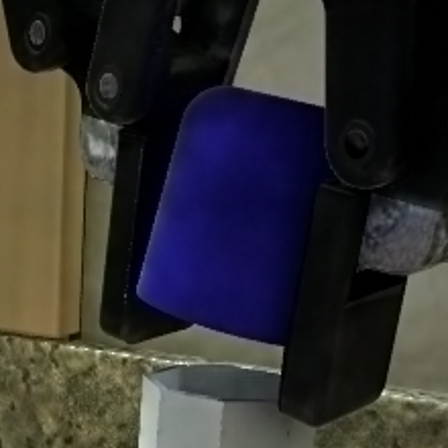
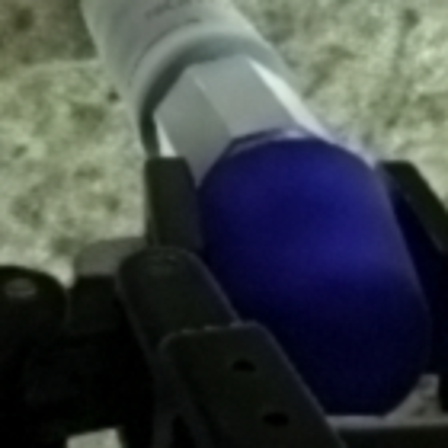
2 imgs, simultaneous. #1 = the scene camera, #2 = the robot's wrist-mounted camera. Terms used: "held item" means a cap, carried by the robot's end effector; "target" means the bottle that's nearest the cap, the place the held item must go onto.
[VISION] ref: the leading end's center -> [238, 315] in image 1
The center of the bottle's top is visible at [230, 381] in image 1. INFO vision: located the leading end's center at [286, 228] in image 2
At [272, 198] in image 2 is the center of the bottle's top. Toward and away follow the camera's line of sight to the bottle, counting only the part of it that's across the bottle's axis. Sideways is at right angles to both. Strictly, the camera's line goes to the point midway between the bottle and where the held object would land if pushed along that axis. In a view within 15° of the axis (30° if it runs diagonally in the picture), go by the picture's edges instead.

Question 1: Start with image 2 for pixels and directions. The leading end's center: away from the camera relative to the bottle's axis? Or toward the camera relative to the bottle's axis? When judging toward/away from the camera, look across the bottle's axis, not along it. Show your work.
Image 2: leading end at [286, 228], bottle at [272, 198]
Image 1: leading end at [238, 315], bottle at [230, 381]
Let g be the gap along the axis, d the offset away from image 2's camera, and s the offset to the right in image 2
s ≈ -0.7 mm
In image 2 it looks 5.5 mm out along the axis: 0.59 g + 0.81 d = 5.5
In image 1 it looks 11.2 mm out along the axis: 0.98 g + 0.21 d + 0.01 s = 11.2
Solving: g = 11.8 mm, d = -1.8 mm
Answer: Toward

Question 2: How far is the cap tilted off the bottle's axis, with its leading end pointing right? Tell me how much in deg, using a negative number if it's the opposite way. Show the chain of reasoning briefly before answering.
Leading end at [286, 228]
30 mm back along its center line: [315, 353]
If it were straight, that would be at [352, 336]
The difference has a component of 40.8 px left
At about 6.88 px/mm, that's 40.8 / 6.88 = 5.9 mm
Its back end leans asin(5.9 / 30) = 11° that way, so its leading end points right
Answer: 11

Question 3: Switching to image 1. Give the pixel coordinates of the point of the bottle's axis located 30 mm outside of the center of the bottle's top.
[243, 207]

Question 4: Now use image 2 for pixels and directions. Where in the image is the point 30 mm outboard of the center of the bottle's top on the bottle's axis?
[332, 294]

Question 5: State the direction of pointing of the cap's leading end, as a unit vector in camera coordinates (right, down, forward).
[0.05, -0.56, 0.83]

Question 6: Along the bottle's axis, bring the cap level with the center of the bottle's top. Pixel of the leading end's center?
[264, 194]

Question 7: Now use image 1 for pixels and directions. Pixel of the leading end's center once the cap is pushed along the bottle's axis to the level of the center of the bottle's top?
[233, 383]

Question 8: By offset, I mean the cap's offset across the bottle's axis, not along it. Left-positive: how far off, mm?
-0.6 mm

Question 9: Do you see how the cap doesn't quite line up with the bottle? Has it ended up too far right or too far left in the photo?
It's ended up too far right.
